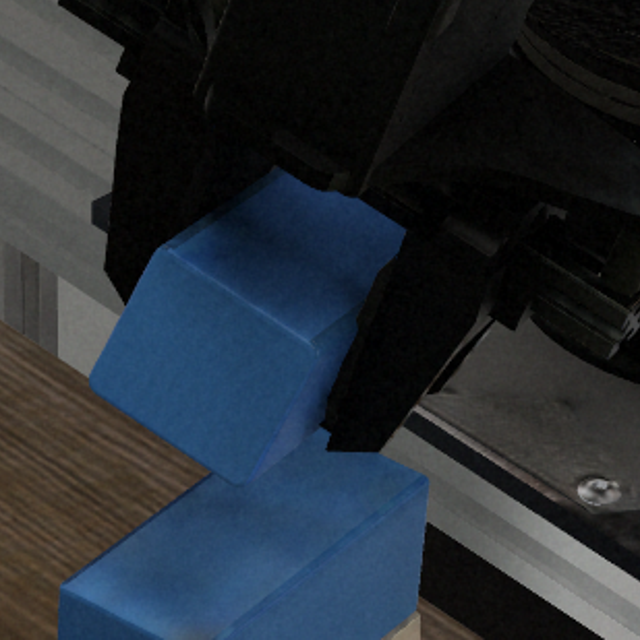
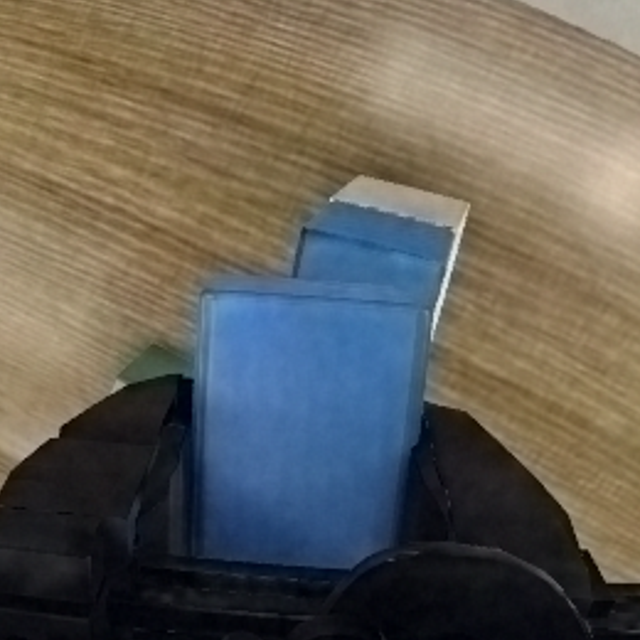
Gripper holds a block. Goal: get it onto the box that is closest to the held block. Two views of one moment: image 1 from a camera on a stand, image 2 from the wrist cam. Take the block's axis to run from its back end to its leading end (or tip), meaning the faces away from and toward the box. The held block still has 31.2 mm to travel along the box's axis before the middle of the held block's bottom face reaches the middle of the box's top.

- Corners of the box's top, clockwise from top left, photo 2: (299, 221), (448, 265), (369, 520), (246, 476)

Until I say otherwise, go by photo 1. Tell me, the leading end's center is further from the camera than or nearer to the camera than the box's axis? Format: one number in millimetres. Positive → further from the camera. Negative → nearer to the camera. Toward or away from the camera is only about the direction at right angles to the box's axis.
-0.2
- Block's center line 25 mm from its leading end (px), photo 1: (311, 250)

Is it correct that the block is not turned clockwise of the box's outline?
Yes

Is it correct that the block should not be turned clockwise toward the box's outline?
No
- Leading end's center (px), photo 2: (291, 456)

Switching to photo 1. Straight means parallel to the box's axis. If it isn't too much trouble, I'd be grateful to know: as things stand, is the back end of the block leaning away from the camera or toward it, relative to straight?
Away

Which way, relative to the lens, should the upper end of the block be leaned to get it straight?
Toward the lens
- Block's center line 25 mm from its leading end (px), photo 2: (291, 512)
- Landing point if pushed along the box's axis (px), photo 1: (246, 528)
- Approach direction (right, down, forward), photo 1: [-0.02, 0.81, 0.58]
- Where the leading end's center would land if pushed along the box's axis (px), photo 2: (337, 382)
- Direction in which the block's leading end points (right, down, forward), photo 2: [0.04, -0.28, 0.96]
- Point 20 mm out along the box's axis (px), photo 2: (310, 425)
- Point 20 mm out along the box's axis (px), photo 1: (250, 430)

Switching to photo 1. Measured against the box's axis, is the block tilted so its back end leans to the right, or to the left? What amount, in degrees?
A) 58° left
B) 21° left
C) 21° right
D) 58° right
C

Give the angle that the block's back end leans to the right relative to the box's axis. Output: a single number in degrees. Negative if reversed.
21
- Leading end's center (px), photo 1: (250, 374)
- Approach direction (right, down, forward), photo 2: [0.34, -0.45, 0.83]
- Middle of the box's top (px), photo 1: (248, 527)
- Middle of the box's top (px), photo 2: (337, 381)

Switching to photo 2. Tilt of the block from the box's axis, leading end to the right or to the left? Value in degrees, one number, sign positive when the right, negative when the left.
-17

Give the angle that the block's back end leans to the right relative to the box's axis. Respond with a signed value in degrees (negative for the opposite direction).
17

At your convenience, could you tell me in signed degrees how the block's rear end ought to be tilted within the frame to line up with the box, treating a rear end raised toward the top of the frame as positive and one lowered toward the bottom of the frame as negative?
-12°

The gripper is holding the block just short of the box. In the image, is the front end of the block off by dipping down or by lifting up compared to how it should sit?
down
